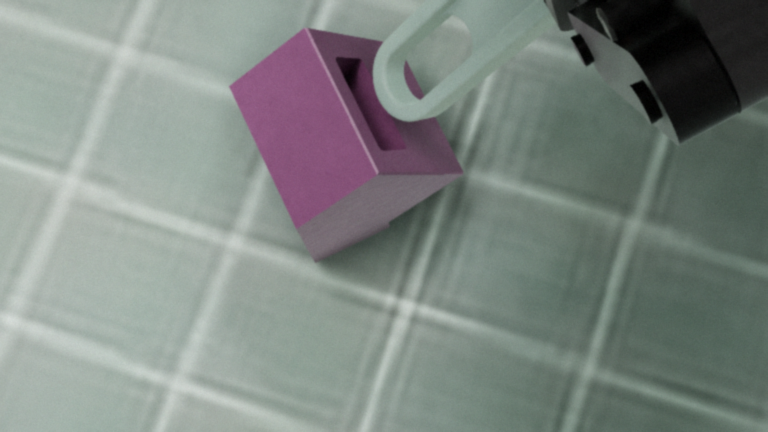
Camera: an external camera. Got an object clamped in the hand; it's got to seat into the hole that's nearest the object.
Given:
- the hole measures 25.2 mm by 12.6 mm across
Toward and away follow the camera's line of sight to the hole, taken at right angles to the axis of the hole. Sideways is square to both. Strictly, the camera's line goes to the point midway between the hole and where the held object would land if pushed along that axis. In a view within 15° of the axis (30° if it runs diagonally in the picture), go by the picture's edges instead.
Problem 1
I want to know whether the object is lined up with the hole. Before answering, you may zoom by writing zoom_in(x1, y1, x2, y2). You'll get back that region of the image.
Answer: zoom_in(290, 0, 570, 280)
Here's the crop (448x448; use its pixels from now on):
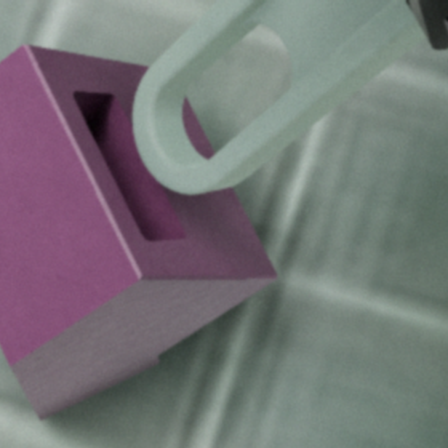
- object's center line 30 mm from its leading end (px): x=294, y=36
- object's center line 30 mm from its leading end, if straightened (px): x=319, y=41
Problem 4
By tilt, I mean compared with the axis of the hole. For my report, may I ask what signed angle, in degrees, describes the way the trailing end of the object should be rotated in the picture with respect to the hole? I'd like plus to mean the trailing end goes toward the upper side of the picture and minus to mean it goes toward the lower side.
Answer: -5°
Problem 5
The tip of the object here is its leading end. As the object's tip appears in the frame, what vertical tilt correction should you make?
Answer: Tip tilted up
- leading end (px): x=155, y=157
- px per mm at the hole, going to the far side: 3.0
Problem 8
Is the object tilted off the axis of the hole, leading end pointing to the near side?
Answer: no
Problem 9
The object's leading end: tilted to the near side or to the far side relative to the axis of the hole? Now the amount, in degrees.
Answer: far side, 11°
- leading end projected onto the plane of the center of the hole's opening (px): x=143, y=166
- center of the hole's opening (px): x=129, y=165
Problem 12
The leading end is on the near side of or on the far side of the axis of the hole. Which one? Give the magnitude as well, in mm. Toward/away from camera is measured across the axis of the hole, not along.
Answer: far side, 3.6 mm
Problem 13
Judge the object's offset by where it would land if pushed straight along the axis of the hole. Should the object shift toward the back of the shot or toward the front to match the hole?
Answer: Toward the front
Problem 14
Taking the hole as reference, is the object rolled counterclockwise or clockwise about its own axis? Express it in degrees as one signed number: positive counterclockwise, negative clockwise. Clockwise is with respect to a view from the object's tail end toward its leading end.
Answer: -1
